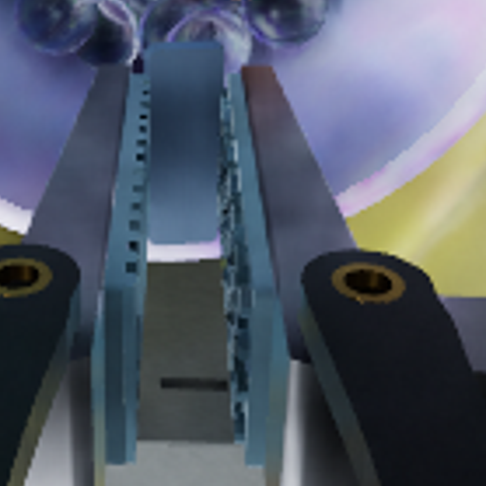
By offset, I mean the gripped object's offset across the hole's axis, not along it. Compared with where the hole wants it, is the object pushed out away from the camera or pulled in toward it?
Pulled in
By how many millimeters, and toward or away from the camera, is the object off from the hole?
7.1 mm toward the camera.
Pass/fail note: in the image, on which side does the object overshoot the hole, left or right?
Left
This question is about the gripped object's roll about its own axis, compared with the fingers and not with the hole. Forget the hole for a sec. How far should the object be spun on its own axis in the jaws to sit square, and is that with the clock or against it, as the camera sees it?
8 degrees with the clock
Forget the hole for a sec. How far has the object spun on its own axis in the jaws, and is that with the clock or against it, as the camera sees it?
8 degrees against the clock
